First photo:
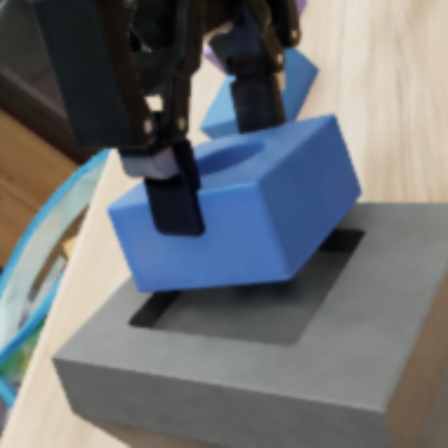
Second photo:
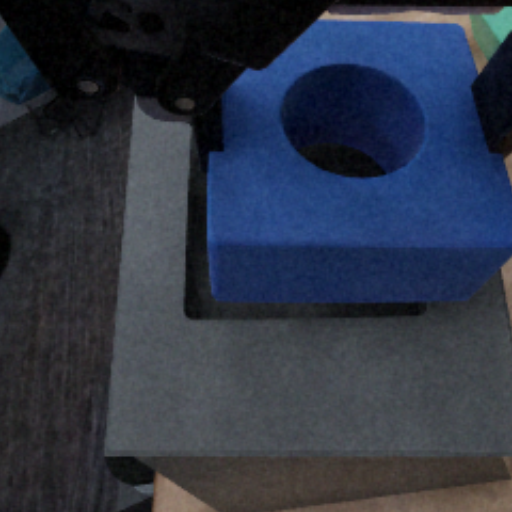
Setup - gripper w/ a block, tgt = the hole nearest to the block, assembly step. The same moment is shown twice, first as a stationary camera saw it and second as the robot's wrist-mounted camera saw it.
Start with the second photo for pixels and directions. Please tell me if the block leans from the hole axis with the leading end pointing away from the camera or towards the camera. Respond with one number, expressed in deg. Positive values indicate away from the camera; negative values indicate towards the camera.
-9

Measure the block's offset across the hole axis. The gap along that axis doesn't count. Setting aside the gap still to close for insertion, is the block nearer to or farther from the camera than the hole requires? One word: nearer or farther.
farther

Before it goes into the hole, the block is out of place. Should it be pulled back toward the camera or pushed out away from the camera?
Pulled back

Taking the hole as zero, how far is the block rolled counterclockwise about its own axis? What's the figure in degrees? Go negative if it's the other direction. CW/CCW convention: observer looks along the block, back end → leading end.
0

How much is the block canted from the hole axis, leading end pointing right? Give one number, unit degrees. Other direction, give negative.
-3

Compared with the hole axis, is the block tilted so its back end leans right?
Yes
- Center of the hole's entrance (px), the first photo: [249, 276]
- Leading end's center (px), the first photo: [253, 242]
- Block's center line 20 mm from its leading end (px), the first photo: [236, 198]
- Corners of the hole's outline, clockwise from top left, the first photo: [215, 225], [368, 229], [294, 347], [123, 325]
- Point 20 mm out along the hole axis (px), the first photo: [236, 234]
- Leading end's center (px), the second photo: [331, 192]
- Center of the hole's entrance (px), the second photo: [299, 205]
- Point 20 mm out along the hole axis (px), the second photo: [300, 181]
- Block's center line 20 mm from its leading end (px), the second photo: [341, 156]
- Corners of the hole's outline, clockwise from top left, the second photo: [191, 112], [401, 103], [428, 316], [182, 320]
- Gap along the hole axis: 10 mm
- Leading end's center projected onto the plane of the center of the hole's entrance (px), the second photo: [328, 203]
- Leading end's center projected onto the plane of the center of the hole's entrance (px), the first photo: [259, 262]

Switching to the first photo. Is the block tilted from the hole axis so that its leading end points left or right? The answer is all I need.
Right

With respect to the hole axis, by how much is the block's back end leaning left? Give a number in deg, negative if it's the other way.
4
